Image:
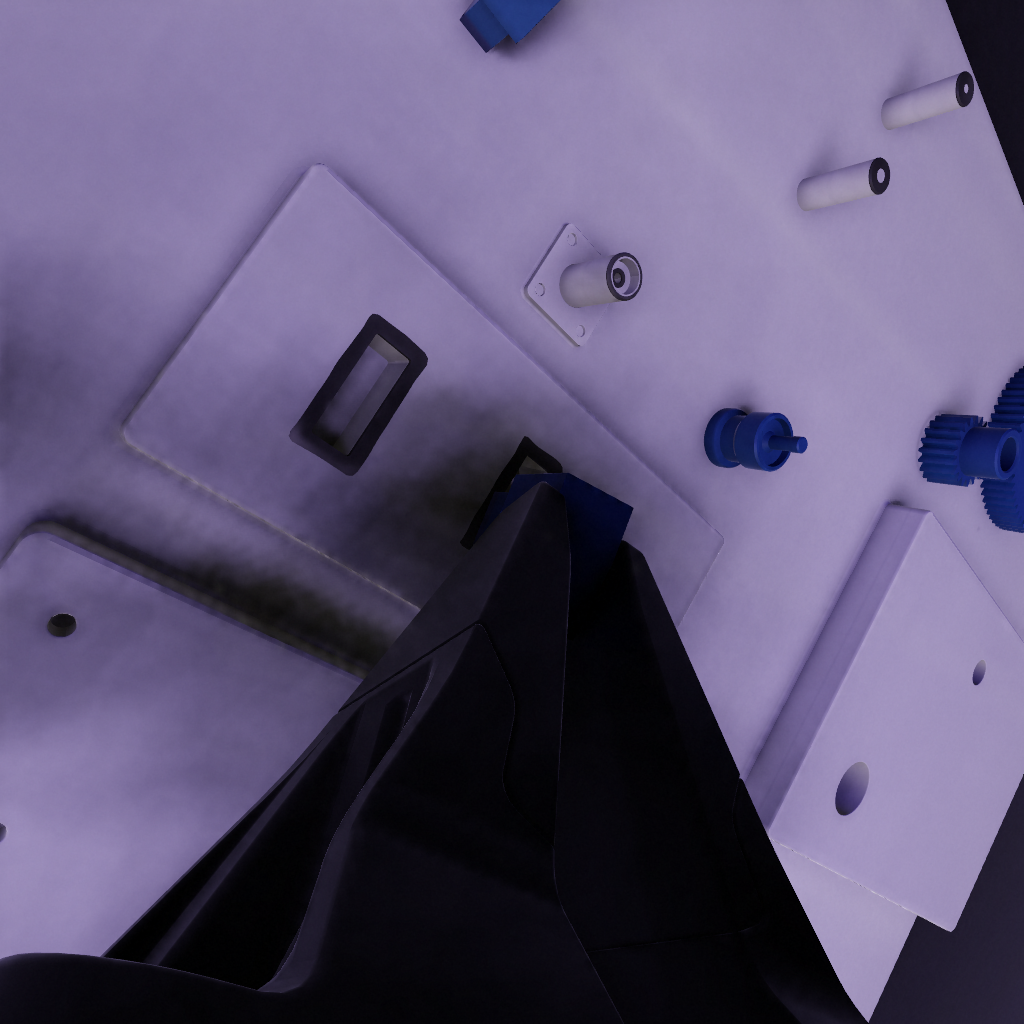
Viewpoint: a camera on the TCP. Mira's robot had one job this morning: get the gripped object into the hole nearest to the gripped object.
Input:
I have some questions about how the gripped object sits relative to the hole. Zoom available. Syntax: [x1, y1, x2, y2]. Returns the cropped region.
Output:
[350, 370, 660, 680]
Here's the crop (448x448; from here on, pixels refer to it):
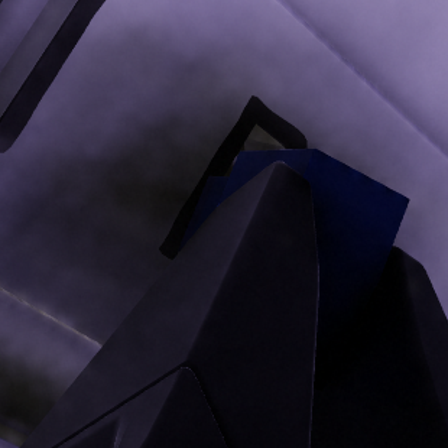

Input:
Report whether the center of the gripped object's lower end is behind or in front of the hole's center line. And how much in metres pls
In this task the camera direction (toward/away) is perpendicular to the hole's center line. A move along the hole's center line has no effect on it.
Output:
0.0078 m in front

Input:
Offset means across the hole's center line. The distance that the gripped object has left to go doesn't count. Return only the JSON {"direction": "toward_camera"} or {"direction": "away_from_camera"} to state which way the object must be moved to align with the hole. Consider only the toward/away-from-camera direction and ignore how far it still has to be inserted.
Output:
{"direction": "away_from_camera"}

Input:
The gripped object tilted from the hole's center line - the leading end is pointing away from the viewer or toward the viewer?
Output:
away

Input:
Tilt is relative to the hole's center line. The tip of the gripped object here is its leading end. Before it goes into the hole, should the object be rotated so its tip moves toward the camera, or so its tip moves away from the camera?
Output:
It should be rotated so its tip moves toward the camera.

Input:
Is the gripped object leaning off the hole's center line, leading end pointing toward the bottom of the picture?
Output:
yes

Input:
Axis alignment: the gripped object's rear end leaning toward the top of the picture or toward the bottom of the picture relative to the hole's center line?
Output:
up
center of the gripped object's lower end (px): x=210, y=251
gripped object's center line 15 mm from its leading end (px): x=268, y=262
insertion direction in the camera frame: [-0.52, -0.17, 0.84]
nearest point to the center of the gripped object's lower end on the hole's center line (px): x=281, y=210
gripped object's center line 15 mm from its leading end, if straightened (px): x=279, y=281
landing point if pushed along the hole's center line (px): x=178, y=238
